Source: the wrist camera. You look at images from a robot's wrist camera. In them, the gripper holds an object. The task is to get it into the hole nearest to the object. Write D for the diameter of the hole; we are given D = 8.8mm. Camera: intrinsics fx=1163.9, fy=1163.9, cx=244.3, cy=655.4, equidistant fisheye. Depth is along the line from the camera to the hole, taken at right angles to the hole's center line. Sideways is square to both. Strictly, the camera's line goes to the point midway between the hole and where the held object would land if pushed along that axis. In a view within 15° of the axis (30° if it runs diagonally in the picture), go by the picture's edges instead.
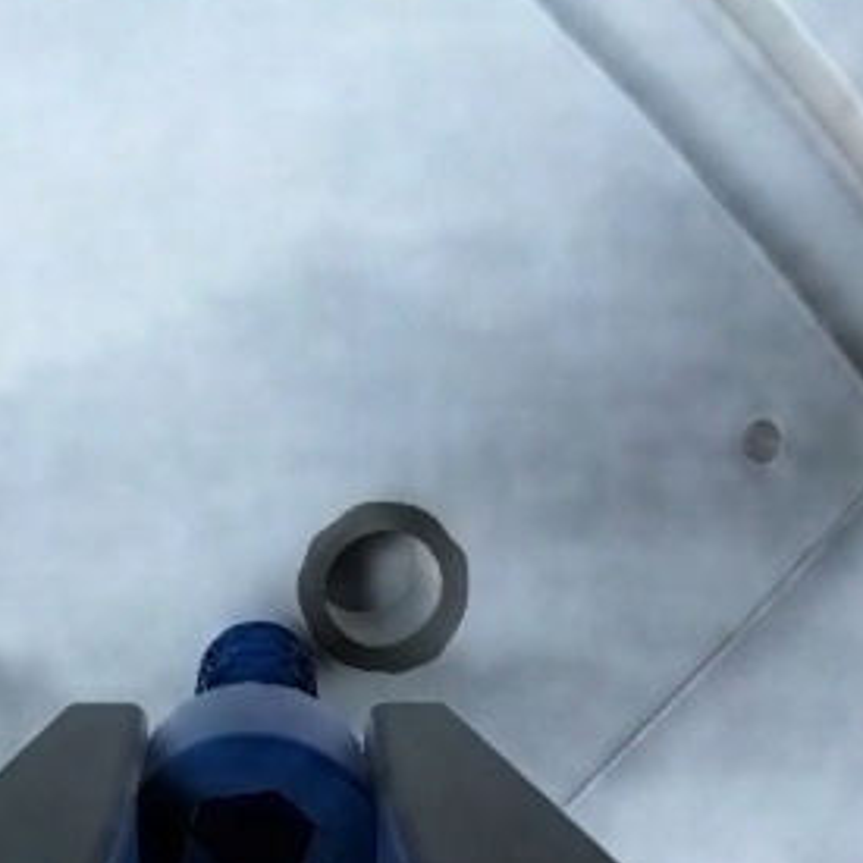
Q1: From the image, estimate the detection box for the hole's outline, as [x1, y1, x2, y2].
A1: [324, 530, 443, 647]
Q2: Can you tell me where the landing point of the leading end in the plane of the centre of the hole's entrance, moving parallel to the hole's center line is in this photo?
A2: (255, 665)
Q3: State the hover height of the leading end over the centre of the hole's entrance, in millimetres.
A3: 2 mm
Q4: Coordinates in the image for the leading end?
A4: (257, 674)
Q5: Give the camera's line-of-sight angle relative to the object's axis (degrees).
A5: 18.2°
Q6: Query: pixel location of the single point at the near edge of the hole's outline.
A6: (361, 535)
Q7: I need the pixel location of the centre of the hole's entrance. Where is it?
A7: (384, 589)
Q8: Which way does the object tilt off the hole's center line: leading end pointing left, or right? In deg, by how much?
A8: right, 4.0°
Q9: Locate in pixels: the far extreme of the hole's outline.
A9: (407, 642)
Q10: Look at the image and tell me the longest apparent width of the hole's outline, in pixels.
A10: 121 px
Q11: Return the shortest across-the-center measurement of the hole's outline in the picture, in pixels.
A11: 115 px
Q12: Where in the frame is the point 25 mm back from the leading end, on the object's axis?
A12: (255, 826)
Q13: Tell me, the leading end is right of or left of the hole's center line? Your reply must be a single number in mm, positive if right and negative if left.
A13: -11
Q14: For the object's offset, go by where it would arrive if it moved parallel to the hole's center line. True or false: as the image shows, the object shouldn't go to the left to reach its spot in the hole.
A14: True
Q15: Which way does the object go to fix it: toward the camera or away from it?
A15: Toward the camera, 1 mm.
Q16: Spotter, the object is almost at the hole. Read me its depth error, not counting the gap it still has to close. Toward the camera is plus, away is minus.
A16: -1 mm
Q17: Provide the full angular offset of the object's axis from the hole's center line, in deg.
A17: 4.3°
